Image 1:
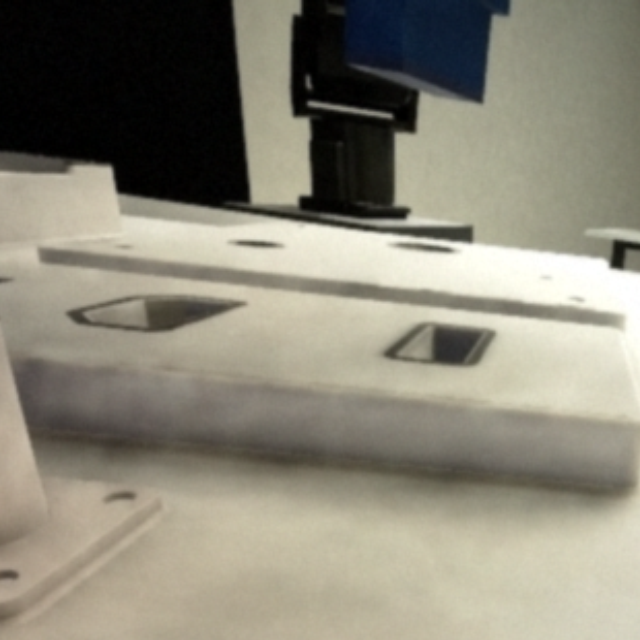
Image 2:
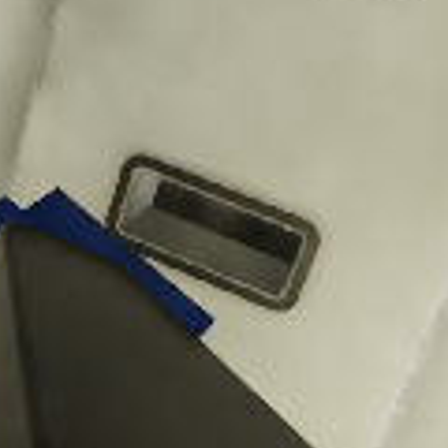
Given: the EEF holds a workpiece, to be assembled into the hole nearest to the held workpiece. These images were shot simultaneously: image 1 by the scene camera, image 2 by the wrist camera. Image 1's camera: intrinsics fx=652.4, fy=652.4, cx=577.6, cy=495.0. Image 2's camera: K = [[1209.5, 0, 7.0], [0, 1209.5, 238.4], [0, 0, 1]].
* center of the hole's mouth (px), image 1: (445, 341)
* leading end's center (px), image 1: (420, 85)
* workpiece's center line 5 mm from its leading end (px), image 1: (423, 32)
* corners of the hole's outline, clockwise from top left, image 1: (397, 355), (432, 325), (484, 330), (462, 362)
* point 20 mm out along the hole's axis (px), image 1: (449, 173)
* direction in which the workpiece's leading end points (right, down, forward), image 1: [-0.17, 0.89, 0.42]
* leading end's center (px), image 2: (115, 278)
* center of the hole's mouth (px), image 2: (208, 232)
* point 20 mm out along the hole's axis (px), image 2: (146, 287)
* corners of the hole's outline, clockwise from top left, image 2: (137, 168), (303, 236), (279, 298), (118, 229)
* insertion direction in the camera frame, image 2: [0.43, -0.26, 0.86]
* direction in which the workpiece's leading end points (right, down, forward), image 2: [0.46, -0.32, 0.83]
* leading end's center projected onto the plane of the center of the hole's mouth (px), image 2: (208, 201)
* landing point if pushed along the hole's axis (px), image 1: (418, 340)
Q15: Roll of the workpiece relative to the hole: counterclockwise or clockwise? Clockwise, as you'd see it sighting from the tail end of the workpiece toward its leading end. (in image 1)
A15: clockwise
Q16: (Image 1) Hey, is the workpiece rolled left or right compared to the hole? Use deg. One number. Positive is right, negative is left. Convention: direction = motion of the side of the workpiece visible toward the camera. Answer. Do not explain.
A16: -18
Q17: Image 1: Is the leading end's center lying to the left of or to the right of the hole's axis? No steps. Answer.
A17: left
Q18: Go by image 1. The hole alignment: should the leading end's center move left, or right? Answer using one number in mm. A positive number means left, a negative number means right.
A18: -3.5
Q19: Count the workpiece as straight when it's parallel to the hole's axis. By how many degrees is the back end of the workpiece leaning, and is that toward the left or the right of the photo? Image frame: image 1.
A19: 4°, toward the right.
